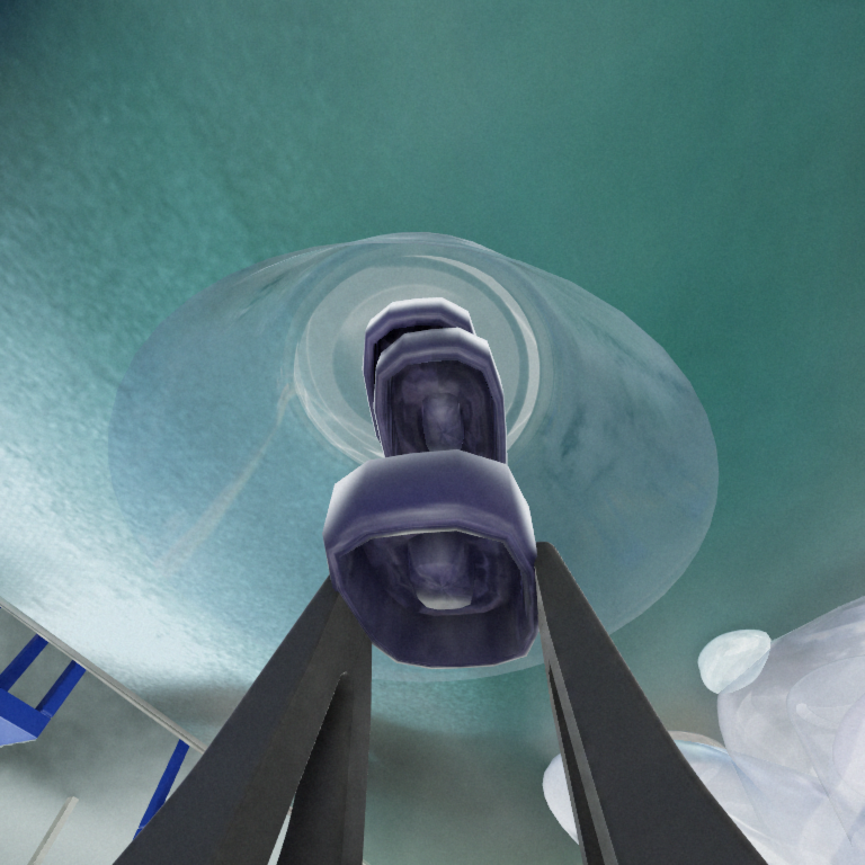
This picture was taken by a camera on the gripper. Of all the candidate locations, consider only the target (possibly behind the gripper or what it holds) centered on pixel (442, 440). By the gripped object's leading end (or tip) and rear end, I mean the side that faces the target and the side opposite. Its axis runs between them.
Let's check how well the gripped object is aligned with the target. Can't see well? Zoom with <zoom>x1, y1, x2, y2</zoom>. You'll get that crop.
<zoom>160, 180, 700, 720</zoom>
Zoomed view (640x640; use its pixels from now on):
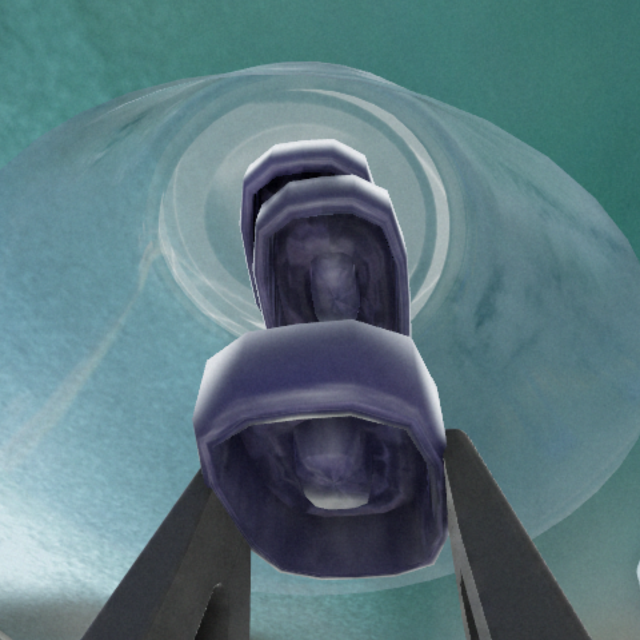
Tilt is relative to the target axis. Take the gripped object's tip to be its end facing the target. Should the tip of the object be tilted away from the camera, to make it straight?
Yes
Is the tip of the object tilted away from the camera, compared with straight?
No
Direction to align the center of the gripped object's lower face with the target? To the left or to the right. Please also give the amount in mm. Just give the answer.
0.5 mm left
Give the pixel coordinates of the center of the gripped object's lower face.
[334, 429]
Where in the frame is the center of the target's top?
[334, 309]
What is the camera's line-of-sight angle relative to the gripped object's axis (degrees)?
56
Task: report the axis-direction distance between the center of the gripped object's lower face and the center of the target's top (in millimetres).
33.6
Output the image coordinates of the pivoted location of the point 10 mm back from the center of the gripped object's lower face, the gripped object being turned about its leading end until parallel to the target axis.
[333, 483]
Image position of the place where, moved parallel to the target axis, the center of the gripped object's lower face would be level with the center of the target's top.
[336, 311]
